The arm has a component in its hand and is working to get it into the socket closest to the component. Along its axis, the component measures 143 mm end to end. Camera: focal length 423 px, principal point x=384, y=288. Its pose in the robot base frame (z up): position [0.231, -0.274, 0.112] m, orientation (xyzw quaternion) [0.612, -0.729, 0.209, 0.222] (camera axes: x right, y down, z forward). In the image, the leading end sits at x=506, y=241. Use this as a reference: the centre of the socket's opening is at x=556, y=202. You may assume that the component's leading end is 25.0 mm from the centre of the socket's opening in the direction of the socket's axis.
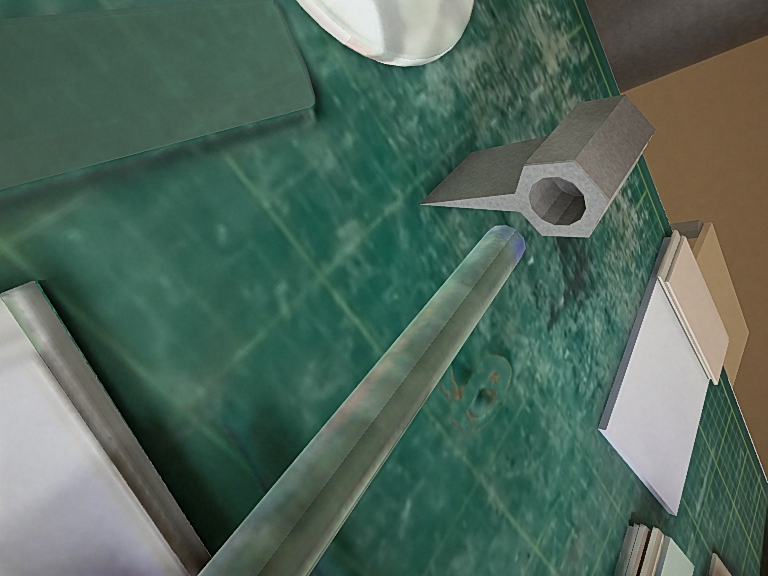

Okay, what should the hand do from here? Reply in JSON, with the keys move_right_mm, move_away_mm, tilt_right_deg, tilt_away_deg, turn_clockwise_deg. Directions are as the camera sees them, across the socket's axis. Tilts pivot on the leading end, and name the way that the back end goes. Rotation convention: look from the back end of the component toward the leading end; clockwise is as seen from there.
{"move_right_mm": 3.7, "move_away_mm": 4.5, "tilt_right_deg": -1, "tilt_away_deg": 13, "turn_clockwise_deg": 0}
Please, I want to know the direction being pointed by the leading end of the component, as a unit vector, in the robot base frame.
[0.40, -0.89, -0.20]
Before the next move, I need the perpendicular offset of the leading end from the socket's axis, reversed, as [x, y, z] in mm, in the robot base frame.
[-4.8, -2.9, -1.5]
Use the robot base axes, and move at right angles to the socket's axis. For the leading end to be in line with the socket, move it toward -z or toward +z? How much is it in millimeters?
-z, 1.5 mm
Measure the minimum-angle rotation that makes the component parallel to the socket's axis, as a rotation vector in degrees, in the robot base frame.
[-10, -6, 7]
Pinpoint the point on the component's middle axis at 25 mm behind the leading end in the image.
x=461, y=301
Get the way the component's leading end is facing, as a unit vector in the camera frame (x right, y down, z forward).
[0.54, -0.54, 0.65]
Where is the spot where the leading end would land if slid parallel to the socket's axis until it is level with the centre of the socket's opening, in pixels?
x=552, y=182
